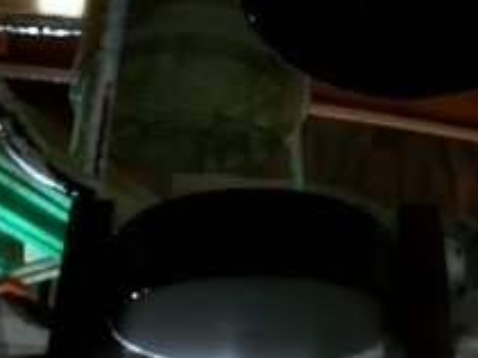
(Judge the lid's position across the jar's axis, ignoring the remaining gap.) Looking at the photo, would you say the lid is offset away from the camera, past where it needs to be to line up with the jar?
No
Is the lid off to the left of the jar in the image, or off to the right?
It's off to the right.
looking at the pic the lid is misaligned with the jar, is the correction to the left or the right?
to the left
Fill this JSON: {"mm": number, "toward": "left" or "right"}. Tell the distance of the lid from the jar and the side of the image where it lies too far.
{"mm": 11, "toward": "right"}
